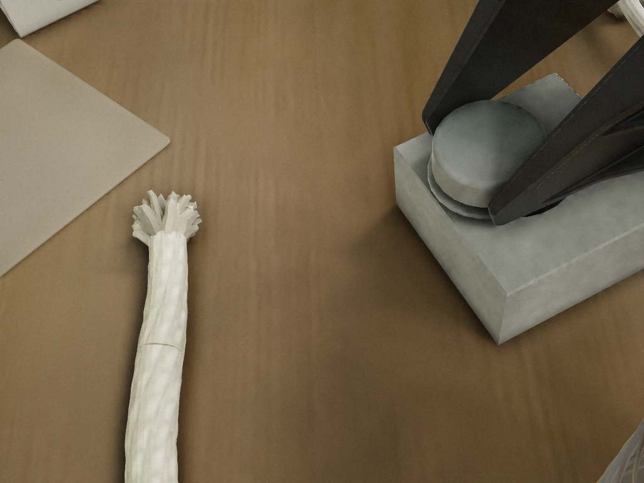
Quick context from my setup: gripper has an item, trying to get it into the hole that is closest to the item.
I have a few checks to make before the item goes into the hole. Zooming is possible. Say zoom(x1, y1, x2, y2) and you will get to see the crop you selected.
zoom(354, 80, 644, 370)
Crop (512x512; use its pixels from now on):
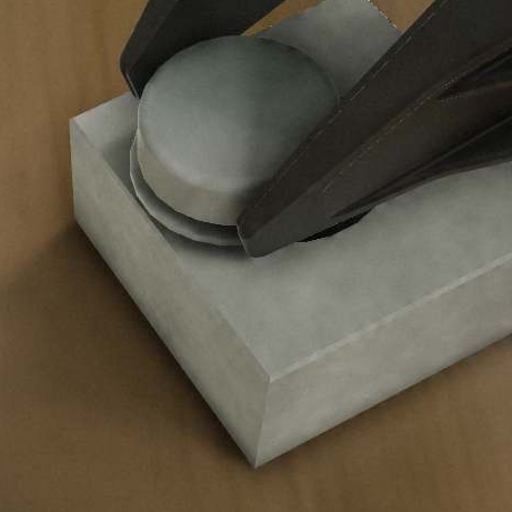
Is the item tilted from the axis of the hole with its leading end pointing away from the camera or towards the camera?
away
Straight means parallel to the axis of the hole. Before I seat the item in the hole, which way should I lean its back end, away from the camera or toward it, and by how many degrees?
Away from the camera, by 3 degrees.
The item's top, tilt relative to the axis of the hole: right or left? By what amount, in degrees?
1° right
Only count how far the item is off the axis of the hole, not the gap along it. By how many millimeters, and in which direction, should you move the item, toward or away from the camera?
3 mm away from the camera
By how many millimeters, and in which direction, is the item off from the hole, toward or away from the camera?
3 mm toward the camera
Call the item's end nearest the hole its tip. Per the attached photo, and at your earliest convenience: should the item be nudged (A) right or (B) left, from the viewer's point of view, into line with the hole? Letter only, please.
A
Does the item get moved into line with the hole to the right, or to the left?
right
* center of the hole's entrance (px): (284, 161)
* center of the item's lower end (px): (231, 162)
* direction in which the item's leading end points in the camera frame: [0.10, 0.50, 0.86]
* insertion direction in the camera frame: [0.11, 0.55, 0.83]
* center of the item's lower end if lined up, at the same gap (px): (285, 151)
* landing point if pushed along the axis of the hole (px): (230, 172)
